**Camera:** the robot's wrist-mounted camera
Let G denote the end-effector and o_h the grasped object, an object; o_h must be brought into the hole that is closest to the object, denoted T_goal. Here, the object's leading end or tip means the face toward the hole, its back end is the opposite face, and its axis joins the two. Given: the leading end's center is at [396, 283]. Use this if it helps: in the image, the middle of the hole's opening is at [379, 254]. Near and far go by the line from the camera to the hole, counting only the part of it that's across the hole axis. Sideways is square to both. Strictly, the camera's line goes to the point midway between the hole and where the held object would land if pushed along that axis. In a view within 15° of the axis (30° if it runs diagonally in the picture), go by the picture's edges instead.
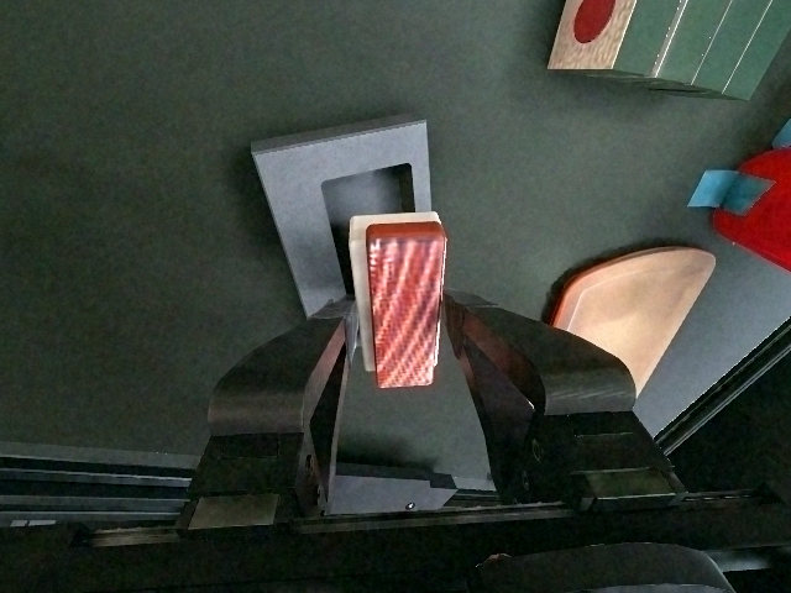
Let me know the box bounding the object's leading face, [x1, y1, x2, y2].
[349, 209, 437, 340]

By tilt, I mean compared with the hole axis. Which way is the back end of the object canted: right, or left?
It's canted left.

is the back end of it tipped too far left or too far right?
left

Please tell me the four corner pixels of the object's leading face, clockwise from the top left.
[349, 214], [437, 209], [430, 335], [364, 340]

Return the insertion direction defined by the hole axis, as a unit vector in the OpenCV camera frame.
[-0.33, -0.52, 0.79]

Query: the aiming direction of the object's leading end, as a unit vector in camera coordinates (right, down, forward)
[-0.07, -0.63, 0.77]

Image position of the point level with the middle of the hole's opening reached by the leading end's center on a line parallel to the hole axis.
[390, 275]

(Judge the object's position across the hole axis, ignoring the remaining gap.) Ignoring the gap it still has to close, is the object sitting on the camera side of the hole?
No

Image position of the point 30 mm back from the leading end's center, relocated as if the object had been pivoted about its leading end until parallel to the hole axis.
[422, 322]

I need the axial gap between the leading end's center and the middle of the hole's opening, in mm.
8.4 mm

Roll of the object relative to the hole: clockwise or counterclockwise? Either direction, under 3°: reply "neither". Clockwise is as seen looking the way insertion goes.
clockwise

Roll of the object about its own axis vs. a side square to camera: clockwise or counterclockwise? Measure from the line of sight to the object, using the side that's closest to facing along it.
clockwise

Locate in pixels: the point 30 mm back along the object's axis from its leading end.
[401, 331]
